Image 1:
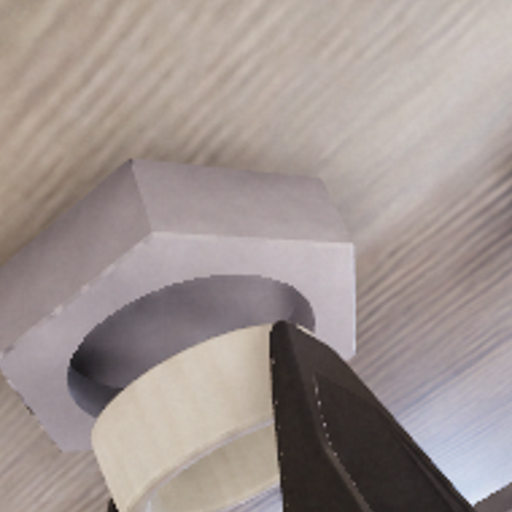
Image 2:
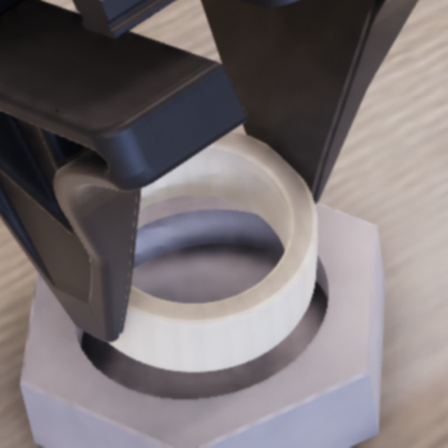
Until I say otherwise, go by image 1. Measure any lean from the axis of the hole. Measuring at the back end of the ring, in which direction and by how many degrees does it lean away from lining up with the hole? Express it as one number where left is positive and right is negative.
-8°
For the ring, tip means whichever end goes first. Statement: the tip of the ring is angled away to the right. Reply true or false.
false
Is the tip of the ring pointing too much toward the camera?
Yes
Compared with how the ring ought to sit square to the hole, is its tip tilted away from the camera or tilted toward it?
Toward it
